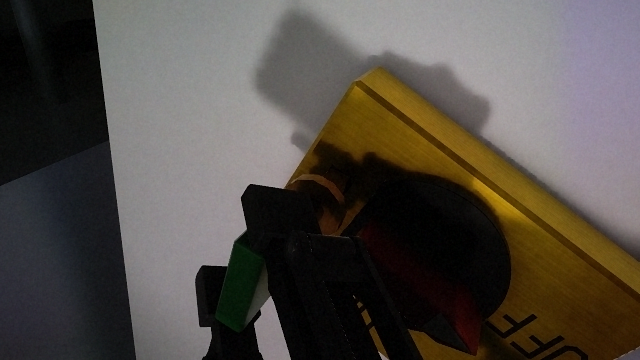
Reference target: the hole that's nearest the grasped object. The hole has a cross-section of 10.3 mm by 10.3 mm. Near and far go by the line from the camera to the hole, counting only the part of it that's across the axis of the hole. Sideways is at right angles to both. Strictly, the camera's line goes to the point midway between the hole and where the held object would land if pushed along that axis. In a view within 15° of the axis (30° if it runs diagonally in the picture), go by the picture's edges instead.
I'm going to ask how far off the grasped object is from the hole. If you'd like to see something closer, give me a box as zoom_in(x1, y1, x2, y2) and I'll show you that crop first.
zoom_in(290, 120, 390, 220)
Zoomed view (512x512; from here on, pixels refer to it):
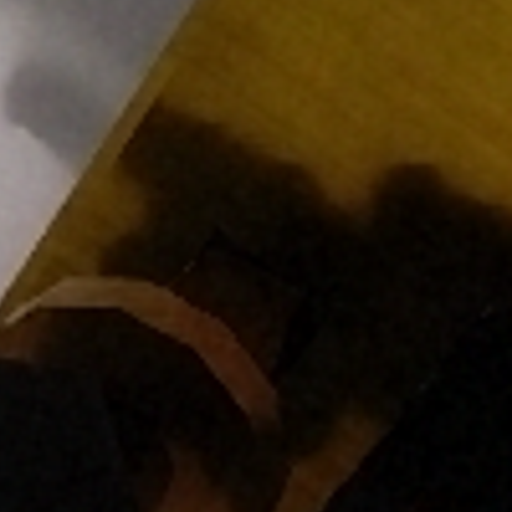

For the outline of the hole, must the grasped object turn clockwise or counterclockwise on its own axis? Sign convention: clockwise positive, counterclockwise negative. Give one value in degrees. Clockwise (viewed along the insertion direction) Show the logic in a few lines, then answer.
Across its leading end, its midline runs from (206,280) to (291,325)
Matched to the hole, that would run from (210,272) to (287,333)
So it's rolled about 13° counterclockwise
Answer: 13

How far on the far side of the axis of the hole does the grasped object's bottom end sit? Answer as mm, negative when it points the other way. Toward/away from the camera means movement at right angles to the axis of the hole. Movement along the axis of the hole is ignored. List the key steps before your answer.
Leading end at (248,302), hole at (237,319)
Gap along the axis ≈ 1.8 mm
Pushed straight in, it lands at (256,293)
Its miss has a component of 31.8 px toward the camera
Scale that way ≈ 10.02 px/mm
Offset = 31.8 / 10.02 = 3.2 mm
Answer: -3.2

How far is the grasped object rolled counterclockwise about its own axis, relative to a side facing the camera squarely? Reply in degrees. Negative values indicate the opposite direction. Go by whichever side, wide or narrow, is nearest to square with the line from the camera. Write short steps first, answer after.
Across its leading end, its midline runs from (206,280) to (291,325)
Square to the camera, that would run from (212,269) to (284,335)
So it's rolled about 17° counterclockwise
Answer: 17
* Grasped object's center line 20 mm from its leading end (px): (147,413)
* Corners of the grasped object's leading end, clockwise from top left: (221,241), (307,286), (275,363), (191,318)
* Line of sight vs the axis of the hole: 34°
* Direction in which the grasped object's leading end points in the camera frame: [0.41, -0.41, 0.81]
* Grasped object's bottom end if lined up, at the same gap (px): (229,328)
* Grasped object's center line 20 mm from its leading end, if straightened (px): (148,413)
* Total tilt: 0°
